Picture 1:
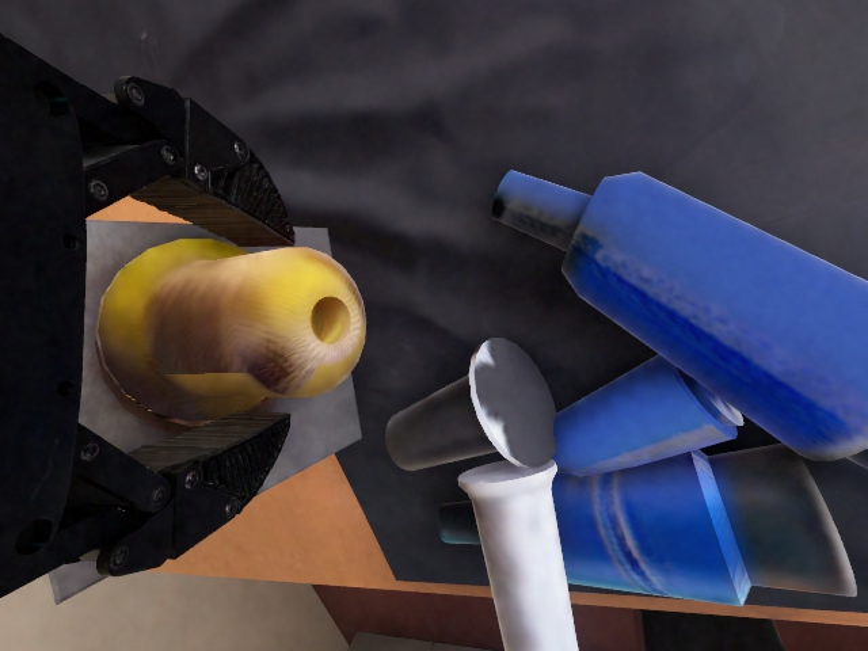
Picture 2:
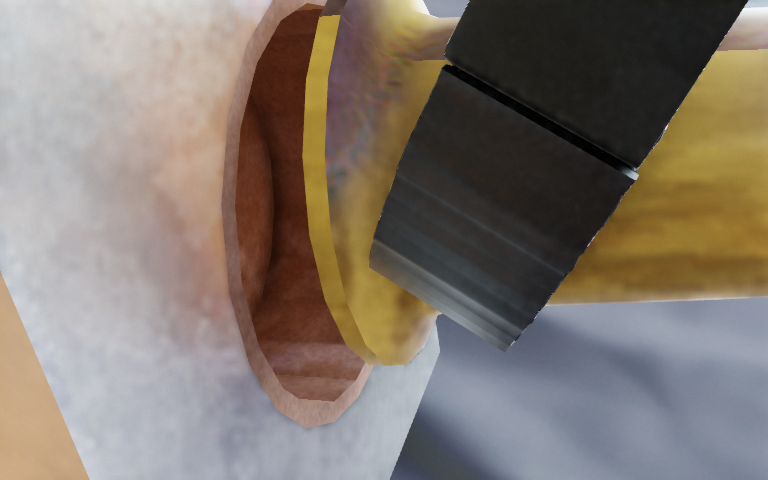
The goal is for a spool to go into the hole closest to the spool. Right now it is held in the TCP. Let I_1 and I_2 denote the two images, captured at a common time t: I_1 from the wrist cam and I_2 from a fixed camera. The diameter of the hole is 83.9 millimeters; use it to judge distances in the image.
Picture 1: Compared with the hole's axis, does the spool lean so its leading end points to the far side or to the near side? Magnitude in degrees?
far side, 1 deg

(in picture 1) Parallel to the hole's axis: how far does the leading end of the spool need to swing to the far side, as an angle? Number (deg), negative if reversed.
-1

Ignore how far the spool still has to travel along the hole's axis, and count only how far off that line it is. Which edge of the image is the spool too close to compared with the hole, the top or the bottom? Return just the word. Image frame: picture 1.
top

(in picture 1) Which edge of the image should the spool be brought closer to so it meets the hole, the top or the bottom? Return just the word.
bottom

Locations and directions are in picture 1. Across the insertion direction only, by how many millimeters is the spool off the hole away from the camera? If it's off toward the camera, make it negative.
-7 mm

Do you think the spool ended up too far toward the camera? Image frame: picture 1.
Yes
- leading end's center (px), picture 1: [211, 329]
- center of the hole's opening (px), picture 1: [216, 339]
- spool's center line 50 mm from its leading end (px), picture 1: [267, 324]
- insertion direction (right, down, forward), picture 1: [-0.80, 0.04, 0.60]
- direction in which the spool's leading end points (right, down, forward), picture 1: [-0.79, 0.04, 0.61]
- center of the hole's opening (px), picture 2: [333, 206]
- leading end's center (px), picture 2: [386, 168]
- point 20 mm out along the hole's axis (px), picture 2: [422, 206]
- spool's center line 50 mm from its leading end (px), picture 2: [630, 159]
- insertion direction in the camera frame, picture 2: [-0.94, -0.01, 0.33]
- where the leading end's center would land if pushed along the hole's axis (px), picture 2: [337, 169]
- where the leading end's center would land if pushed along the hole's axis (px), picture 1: [201, 330]
